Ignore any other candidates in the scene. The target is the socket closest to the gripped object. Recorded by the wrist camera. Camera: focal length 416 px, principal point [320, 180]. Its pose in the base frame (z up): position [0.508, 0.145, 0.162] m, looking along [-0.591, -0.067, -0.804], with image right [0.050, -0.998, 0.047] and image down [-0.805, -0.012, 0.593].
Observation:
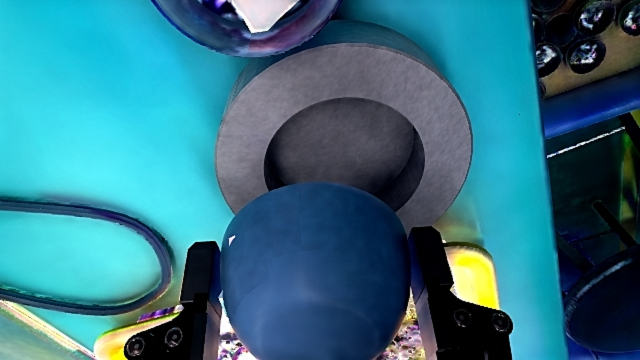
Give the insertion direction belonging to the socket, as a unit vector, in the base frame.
[0.00, 0.00, -1.00]

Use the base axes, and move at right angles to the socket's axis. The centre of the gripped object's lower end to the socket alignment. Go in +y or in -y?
-y

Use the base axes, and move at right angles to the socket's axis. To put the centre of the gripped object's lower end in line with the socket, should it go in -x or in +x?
+x

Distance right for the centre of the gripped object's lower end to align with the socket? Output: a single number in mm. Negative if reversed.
13.8

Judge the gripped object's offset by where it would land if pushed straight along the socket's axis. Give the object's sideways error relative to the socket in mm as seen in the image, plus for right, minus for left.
-13.8 mm

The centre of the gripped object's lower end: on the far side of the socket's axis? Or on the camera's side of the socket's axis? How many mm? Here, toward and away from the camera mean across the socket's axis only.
Far side, 6.6 mm

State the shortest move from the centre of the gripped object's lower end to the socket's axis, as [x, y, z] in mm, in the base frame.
[8.5, -12.7, 0.0]

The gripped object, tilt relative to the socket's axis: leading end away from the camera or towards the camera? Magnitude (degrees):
Away, 1°

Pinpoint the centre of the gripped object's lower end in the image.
[315, 256]

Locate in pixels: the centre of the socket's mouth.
[344, 171]

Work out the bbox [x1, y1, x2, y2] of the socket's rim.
[263, 97, 425, 230]

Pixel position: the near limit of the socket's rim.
[339, 97]

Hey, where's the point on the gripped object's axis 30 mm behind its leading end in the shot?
[318, 335]

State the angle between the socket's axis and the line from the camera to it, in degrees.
36°

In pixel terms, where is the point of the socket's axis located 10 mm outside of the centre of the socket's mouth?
[347, 186]

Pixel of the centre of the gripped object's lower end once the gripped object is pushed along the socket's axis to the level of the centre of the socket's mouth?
[311, 188]
